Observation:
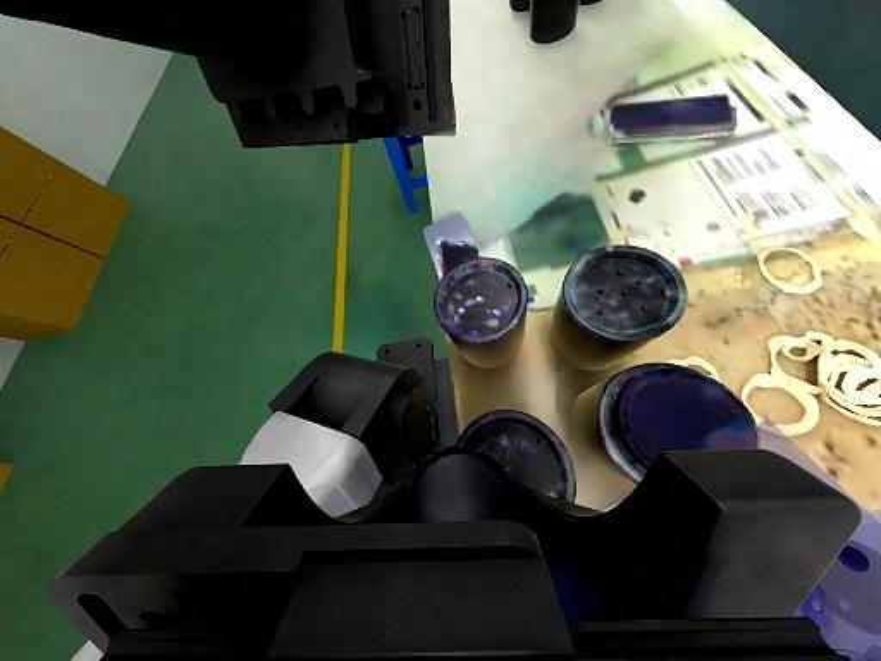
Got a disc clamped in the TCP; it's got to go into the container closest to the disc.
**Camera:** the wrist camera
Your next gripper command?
Tilt the disc's back end 13° left, pivoting on its leading end. Move the disc 27.9 mm right and 14.2 mm toward the top of the picture. Then slide it straight in.

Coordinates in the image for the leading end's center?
(461, 501)

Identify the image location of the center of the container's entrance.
(509, 472)

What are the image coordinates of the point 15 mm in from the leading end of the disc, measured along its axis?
(462, 508)

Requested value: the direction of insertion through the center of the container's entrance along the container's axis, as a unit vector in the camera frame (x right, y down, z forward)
[0.26, 0.33, 0.91]

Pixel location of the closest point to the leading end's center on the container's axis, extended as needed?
(509, 475)

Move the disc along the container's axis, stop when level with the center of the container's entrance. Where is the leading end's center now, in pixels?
(464, 497)

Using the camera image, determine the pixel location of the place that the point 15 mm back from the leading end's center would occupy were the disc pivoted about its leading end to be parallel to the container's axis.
(455, 509)
